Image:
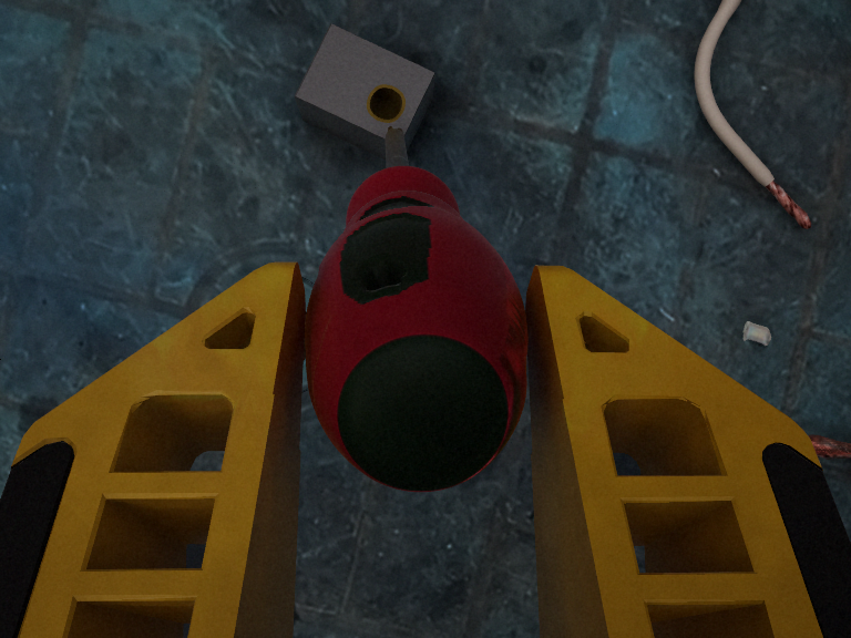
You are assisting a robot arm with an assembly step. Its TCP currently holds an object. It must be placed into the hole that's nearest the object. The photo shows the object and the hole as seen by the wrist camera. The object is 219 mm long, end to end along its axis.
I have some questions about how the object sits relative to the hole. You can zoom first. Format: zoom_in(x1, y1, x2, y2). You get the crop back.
zoom_in(350, 30, 500, 180)
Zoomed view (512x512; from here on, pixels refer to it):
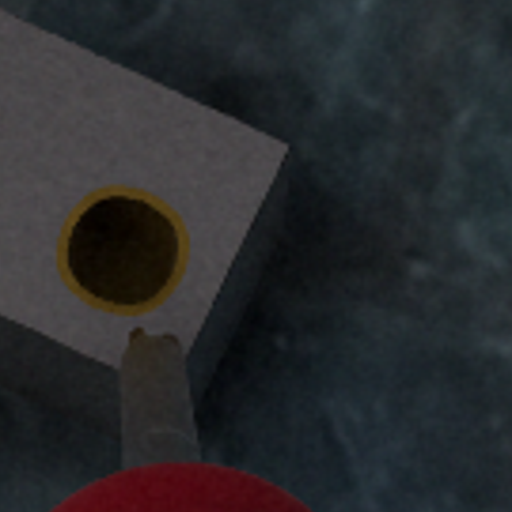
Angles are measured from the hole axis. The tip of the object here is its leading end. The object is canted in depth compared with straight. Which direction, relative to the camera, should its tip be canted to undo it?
Toward the camera
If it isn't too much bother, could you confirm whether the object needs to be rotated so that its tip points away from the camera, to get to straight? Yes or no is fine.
No
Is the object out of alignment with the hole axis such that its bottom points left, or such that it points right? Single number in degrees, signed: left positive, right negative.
0
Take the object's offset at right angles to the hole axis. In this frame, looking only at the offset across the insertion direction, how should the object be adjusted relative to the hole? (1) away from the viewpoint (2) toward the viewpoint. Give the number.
1
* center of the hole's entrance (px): [122, 250]
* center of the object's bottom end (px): [149, 346]
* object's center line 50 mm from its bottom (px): [158, 434]
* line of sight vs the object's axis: 8 degrees
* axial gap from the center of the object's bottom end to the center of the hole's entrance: 2 mm
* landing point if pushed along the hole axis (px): [149, 351]
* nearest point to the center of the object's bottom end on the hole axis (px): [122, 245]
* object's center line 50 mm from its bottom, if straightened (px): [147, 181]
